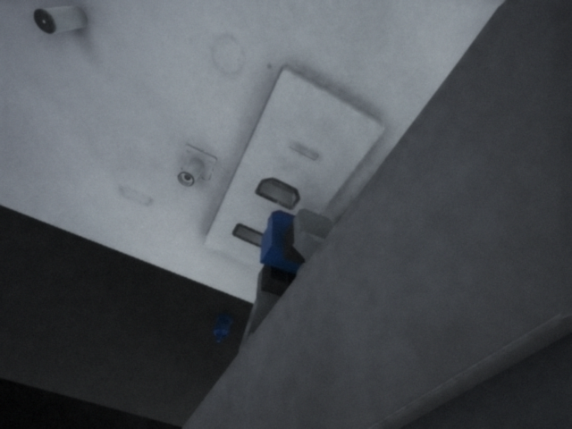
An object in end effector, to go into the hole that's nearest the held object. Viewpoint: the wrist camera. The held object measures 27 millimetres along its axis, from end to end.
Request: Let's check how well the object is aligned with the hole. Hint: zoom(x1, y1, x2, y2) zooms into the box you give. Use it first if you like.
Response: zoom(240, 160, 370, 290)
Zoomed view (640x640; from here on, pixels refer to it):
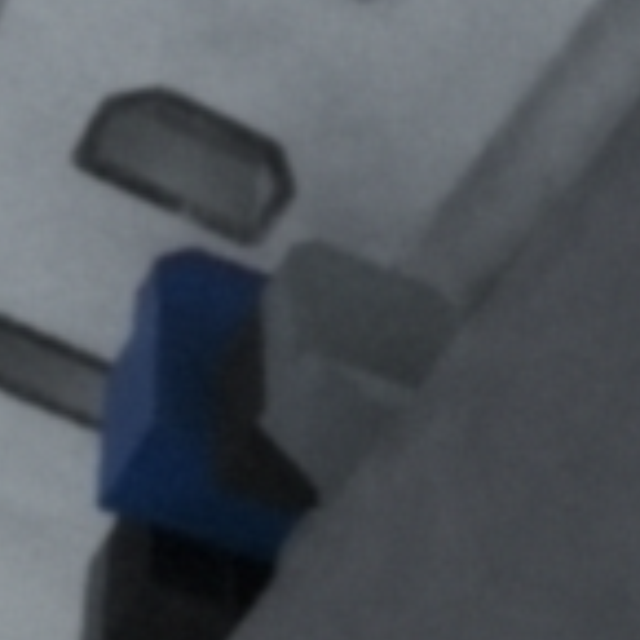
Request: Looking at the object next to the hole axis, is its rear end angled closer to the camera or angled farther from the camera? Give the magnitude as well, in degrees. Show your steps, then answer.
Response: If it were straight, the object would be seen about 40° from end-on
It's seen about 41° from end-on
Its rear end leans 41 - 40 = 1° farther from the camera, so its leading end points closer to the camera
=> 1° farther
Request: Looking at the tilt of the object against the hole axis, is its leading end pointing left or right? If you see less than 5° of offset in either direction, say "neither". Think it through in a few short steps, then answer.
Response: Leading end at [233, 295]
20 mm back along its center line: [235, 444]
If it were straight, that would be at [208, 437]
The difference has a component of 28.4 px right
At about 11.27 px/mm, that's 28.4 / 11.27 = 2.5 mm
Its rear end leans asin(2.5 / 20) = 7° that way, so its leading end points left
=> Left
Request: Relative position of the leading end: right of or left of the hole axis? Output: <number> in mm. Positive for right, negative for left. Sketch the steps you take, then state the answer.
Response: Leading end at [233, 295], hole at [192, 163]
Gap along the axis ≈ 16.6 mm
Pushed straight in, it lands at [250, 199]
Its miss has a component of 64.1 px right
Scale that way ≈ 9.29 px/mm
Offset = 64.1 / 9.29 = 6.9 mm
=> 6.9
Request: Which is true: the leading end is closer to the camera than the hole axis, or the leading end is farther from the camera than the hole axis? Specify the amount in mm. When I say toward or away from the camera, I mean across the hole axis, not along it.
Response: 3.1 mm farther
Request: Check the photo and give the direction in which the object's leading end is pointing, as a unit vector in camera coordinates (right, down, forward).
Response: [-0.01, -0.65, 0.76]
